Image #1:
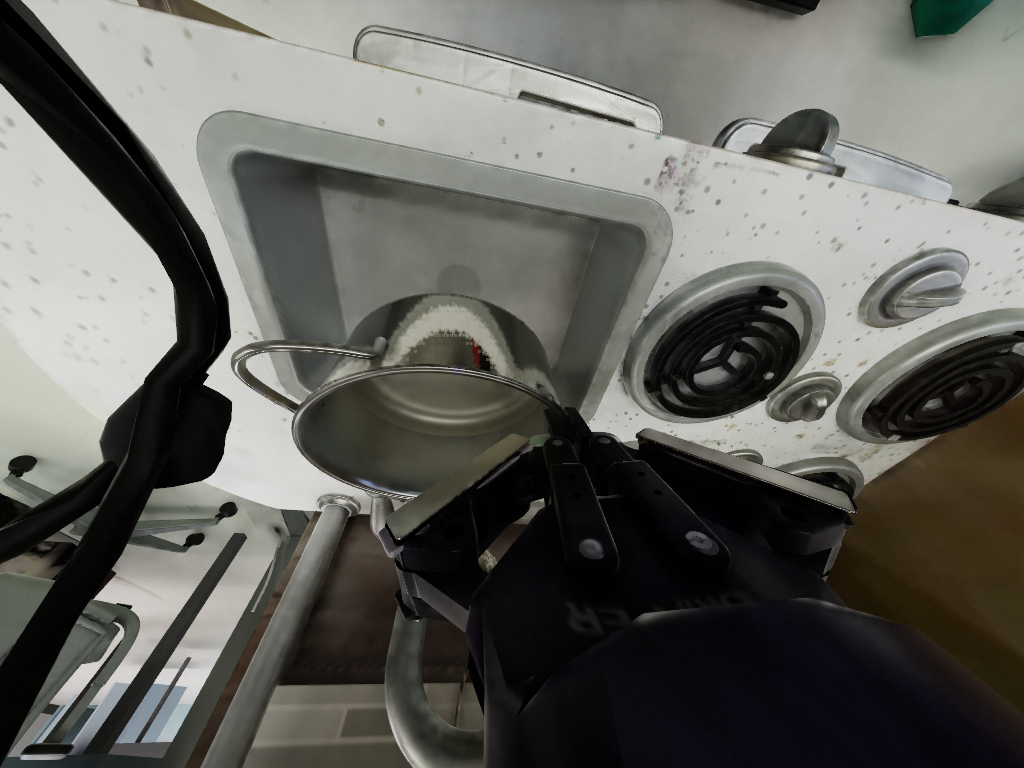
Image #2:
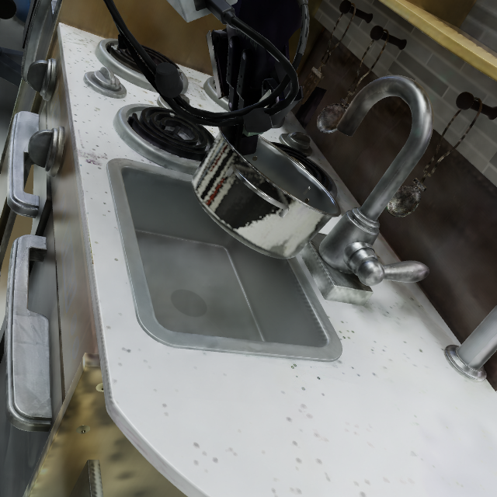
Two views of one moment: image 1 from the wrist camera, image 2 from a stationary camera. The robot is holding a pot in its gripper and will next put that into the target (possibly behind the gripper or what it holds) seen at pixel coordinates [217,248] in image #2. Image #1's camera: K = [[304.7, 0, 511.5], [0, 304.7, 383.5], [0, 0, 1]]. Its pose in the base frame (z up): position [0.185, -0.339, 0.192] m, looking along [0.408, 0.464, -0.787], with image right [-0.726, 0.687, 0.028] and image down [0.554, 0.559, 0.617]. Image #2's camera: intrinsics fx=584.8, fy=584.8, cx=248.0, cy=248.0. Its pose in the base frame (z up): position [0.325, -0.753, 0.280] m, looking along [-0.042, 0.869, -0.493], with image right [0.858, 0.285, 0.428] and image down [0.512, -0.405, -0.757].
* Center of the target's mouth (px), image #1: x=450, y=325
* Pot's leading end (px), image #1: x=452, y=366
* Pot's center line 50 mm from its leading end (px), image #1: x=445, y=436
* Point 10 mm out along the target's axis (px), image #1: x=448, y=332
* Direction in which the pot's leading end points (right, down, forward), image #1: [-0.05, -0.76, 0.64]
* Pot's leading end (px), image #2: x=241, y=220
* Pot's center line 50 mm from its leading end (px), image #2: x=273, y=177
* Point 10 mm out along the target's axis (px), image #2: x=222, y=240
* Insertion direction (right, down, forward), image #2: [-0.43, 0.76, 0.49]
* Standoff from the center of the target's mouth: 31 mm
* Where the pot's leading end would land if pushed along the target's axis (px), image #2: x=227, y=246
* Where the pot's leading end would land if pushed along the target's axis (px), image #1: x=458, y=341
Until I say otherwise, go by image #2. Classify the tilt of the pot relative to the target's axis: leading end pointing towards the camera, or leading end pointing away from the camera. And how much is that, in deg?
Towards, 9 degrees
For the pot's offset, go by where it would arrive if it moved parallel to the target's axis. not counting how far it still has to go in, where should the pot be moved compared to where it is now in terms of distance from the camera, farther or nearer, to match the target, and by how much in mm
nearer, 11 mm
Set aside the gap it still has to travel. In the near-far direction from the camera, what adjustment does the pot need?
Move it nearer the camera.
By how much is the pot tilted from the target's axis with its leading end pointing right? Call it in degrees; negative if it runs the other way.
-8
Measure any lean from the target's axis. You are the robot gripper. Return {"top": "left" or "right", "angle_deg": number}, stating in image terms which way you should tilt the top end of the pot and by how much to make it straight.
{"top": "left", "angle_deg": 8}
